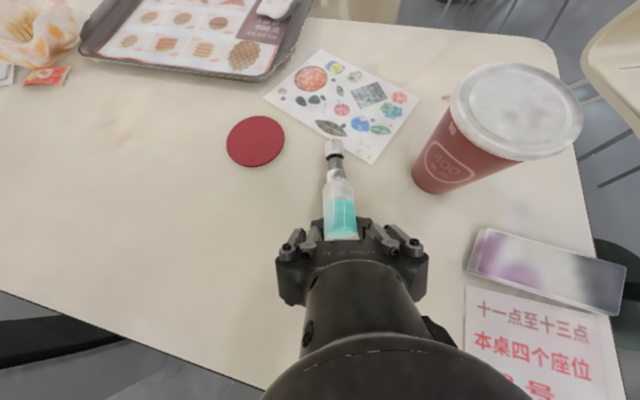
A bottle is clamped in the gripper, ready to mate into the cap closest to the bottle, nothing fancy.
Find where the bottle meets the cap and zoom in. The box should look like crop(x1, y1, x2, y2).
crop(270, 140, 370, 240)
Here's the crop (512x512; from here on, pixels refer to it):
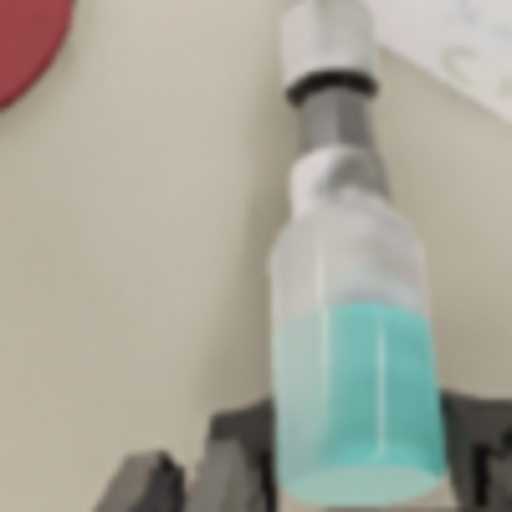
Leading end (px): x=335, y=111
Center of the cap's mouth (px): x=332, y=92
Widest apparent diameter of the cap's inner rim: 81 px
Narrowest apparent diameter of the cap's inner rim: 41 px
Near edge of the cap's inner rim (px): x=330, y=71
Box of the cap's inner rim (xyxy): [292, 71, 372, 112]
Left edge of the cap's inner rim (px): x=292, y=96
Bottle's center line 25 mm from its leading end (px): x=341, y=192
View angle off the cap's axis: 60.1°
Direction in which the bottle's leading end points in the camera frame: [-0.02, -0.90, 0.44]
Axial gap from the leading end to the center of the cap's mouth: 8 mm
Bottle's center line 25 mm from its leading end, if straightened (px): x=341, y=199
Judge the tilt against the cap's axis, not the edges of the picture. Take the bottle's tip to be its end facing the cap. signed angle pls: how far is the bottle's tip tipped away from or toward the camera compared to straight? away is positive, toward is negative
+8.5°
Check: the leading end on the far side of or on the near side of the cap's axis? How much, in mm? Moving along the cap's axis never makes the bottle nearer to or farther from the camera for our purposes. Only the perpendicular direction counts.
Unclear from this view: somewhere between 8 mm to the near side and 4 mm to the far side. A closer look or another angle would help.
